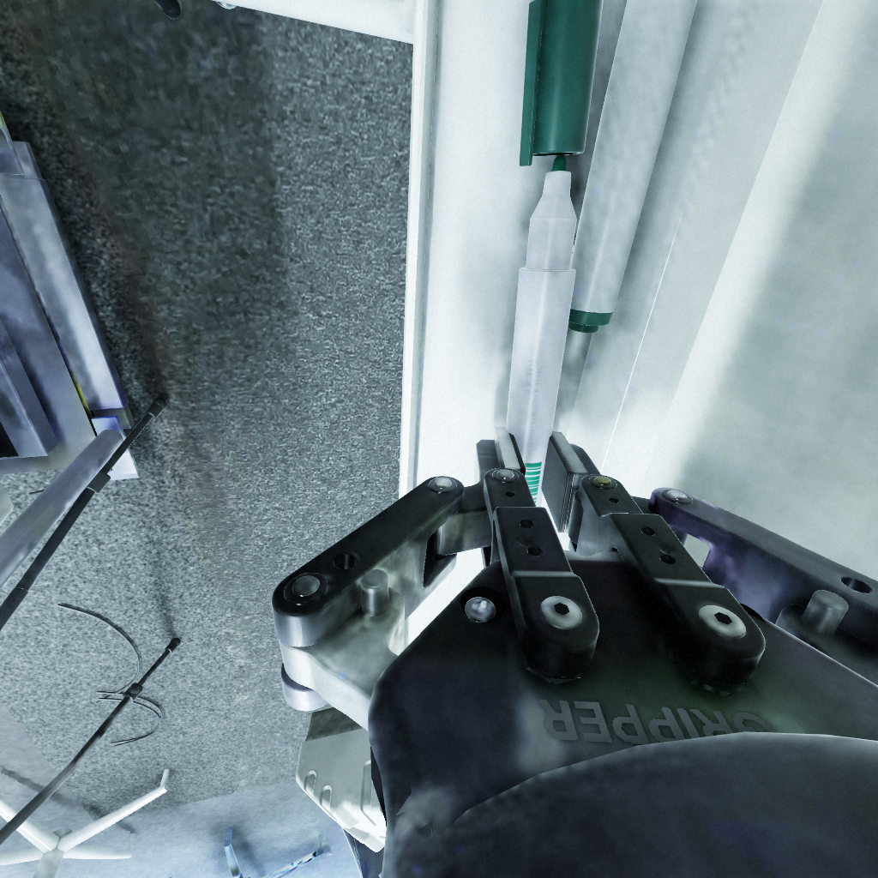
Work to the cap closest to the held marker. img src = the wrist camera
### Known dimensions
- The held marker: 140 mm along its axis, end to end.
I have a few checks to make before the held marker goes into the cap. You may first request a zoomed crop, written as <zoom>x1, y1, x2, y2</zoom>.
<zoom>480, 110, 650, 280</zoom>
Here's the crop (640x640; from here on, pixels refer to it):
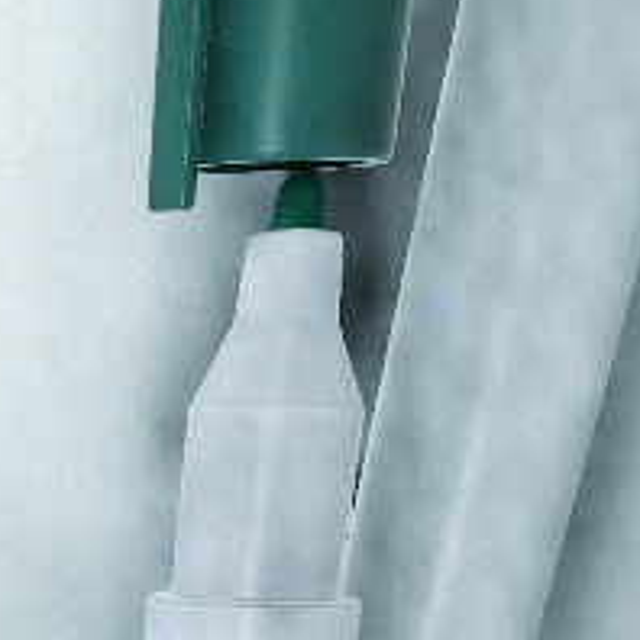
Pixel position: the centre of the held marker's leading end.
(303, 173)
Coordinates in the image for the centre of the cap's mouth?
(275, 166)
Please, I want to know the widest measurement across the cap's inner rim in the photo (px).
182
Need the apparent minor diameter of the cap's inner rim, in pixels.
10
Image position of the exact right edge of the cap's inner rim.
(368, 162)
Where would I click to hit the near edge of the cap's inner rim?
(275, 160)
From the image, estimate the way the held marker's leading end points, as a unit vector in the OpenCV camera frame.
[0.01, -0.90, -0.44]
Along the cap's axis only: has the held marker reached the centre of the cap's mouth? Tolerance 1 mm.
yes
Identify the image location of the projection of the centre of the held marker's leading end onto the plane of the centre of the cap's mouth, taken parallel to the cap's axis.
(304, 161)
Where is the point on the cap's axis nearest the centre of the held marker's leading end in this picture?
(274, 177)
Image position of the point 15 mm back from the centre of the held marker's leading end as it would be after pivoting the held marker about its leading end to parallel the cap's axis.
(280, 395)
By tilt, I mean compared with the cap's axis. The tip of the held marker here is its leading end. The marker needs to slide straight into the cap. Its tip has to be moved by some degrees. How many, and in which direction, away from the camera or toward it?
5 degrees, toward the camera.
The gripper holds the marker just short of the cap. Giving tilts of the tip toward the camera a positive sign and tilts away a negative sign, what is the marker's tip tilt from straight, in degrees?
-5°
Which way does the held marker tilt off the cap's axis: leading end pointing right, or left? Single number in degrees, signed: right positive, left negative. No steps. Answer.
1
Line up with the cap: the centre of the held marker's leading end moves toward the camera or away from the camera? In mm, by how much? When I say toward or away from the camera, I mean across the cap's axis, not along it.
Unclear from this view: somewhere between 0.0 mm and 19.0 mm away. A closer look or another angle would help.
